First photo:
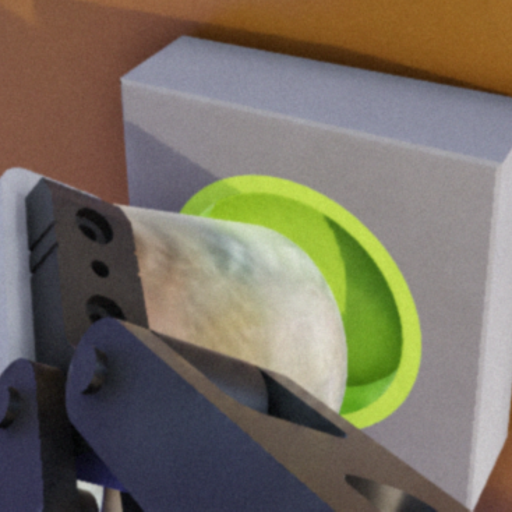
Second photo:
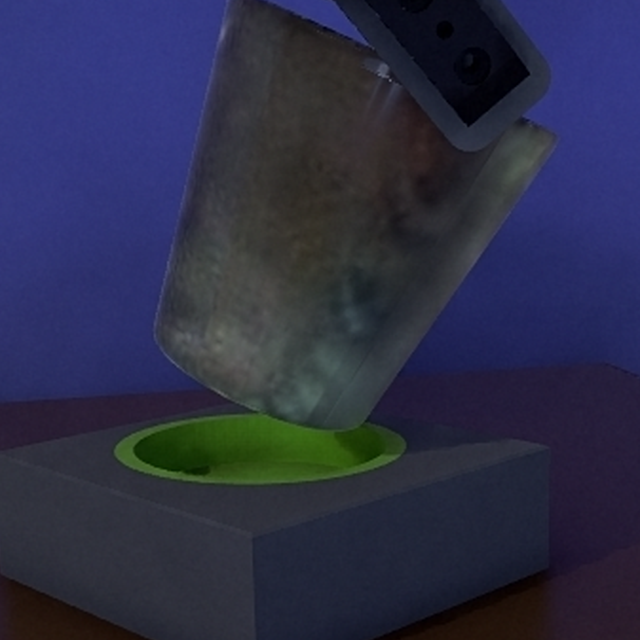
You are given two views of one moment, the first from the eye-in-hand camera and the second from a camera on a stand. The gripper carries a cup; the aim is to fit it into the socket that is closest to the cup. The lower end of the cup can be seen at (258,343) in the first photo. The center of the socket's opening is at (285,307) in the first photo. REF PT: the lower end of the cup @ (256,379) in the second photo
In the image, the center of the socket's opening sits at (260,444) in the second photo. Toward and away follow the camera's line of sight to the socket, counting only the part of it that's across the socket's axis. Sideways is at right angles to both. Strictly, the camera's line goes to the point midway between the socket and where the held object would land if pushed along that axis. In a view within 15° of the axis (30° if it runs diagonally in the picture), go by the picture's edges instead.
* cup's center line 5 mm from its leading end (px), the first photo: (243,347)
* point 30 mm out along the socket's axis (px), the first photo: (221,383)
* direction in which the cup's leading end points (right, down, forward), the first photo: [0.75, 0.01, 0.66]
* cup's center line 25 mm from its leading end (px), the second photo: (300,278)
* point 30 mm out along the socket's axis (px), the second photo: (255,314)
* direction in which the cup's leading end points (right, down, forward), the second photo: [-0.40, 0.88, 0.27]
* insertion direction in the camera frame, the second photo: [0.02, 0.97, 0.23]
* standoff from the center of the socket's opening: 15.4 mm
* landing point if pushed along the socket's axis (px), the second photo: (259,446)
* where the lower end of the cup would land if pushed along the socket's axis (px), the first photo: (289,305)
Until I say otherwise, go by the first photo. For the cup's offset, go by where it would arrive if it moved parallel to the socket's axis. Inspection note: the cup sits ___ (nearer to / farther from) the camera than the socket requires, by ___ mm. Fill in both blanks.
Nearer to, 1.1 mm
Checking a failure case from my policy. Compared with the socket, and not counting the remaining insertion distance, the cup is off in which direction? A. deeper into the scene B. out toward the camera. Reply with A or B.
B
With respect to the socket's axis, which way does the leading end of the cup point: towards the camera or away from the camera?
away
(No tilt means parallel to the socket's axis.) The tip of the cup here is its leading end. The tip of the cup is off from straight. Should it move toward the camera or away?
toward
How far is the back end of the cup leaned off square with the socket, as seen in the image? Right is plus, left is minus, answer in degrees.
-23°
